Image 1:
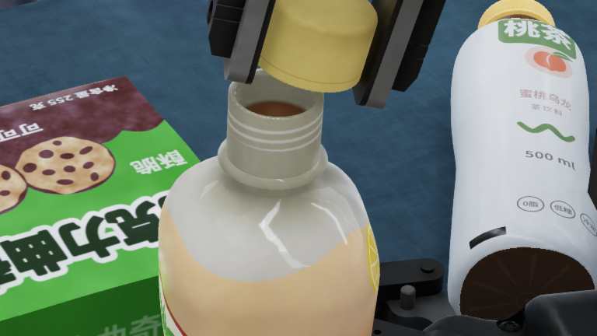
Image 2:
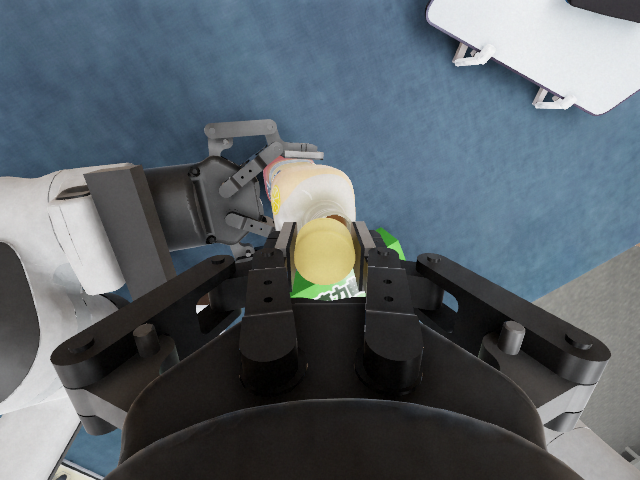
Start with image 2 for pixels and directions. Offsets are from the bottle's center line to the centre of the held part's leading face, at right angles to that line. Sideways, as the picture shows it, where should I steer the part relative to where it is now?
Further right
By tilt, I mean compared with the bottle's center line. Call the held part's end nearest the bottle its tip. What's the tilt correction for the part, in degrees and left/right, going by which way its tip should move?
13° left
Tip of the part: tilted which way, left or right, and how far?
13° to the right
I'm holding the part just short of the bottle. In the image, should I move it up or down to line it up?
up
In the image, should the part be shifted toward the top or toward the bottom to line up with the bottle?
Toward the top
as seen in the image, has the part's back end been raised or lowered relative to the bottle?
it's been lowered.
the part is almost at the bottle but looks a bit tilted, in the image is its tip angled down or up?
its tip is angled up.
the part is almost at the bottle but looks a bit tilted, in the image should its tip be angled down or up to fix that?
its tip should be angled down.
